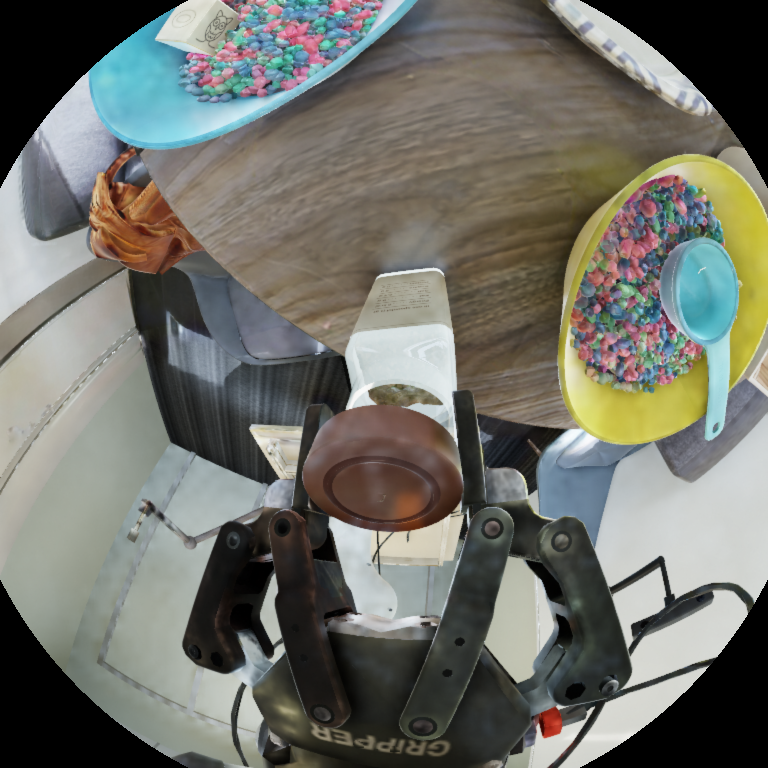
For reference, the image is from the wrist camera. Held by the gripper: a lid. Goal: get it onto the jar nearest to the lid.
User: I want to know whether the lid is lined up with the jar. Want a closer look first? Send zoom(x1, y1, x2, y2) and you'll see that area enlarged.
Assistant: zoom(240, 330, 490, 580)
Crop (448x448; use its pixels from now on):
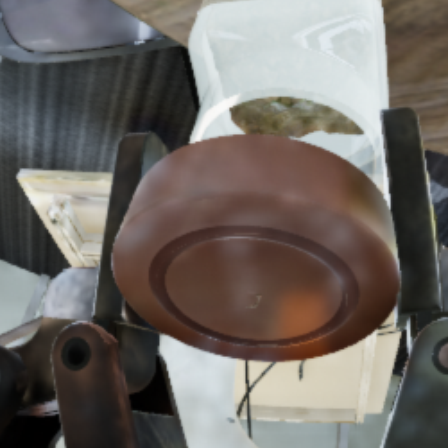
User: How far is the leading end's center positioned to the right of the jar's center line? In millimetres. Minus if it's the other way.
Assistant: -2.9
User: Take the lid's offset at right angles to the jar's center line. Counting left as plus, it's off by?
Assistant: 2.9 mm
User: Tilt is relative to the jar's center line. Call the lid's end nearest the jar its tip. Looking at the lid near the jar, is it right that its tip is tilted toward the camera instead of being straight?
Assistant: No
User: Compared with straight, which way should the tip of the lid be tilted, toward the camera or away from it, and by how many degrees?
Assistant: Toward the camera, 7°
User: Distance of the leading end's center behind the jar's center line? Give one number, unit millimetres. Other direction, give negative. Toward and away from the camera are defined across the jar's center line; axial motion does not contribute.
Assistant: -2.0
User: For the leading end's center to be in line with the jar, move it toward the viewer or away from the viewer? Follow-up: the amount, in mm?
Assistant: Away, 2.0 mm
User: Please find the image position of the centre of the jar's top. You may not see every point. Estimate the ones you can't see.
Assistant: [286, 165]
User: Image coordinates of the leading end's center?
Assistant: [260, 236]
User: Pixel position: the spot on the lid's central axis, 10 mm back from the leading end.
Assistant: [253, 284]
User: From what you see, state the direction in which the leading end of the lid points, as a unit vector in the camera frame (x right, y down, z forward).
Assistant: [0.10, -0.55, 0.83]
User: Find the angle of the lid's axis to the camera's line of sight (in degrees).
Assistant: 49°
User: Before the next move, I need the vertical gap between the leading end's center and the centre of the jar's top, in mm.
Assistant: 18.9 mm
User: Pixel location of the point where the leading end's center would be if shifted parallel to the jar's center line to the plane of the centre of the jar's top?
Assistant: [272, 156]
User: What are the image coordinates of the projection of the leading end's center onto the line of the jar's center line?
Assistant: [276, 245]
